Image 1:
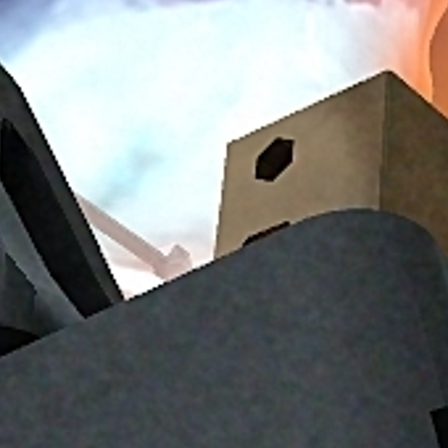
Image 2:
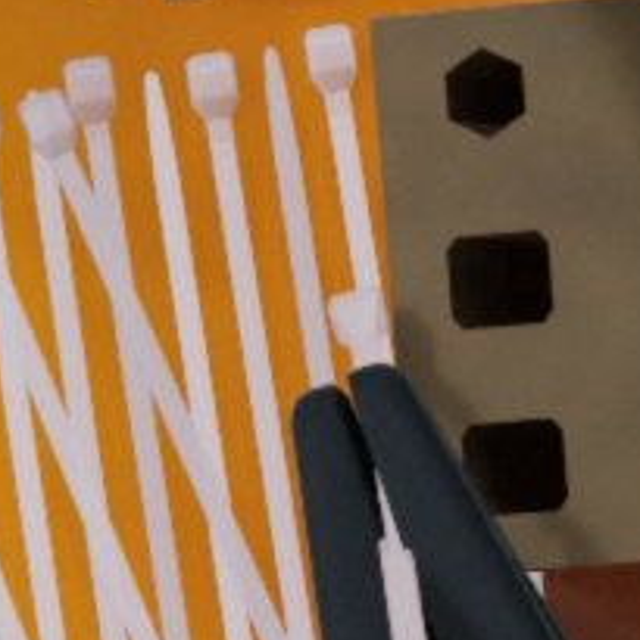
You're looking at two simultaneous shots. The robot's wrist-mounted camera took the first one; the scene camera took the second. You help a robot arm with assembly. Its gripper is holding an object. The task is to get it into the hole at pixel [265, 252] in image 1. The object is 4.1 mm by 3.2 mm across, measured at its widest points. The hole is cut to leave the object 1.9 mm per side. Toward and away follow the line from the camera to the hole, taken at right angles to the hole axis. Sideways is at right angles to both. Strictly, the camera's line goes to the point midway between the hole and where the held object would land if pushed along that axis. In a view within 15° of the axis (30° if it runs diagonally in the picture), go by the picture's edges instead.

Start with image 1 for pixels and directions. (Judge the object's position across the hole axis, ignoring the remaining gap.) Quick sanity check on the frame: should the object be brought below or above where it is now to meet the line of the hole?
Above

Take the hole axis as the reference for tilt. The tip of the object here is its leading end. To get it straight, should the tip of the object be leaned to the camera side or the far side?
Lean it 24° to the camera side.

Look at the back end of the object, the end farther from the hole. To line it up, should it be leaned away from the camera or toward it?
Away

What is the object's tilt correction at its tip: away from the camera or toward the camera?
The tip needs 24° toward the camera.

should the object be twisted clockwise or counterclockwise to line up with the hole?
clockwise

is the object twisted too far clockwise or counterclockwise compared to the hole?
counterclockwise

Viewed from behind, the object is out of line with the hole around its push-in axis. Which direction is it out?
Counterclockwise

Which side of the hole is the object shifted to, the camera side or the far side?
The far side, 6.2 mm.

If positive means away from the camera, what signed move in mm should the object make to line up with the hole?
-6.2 mm
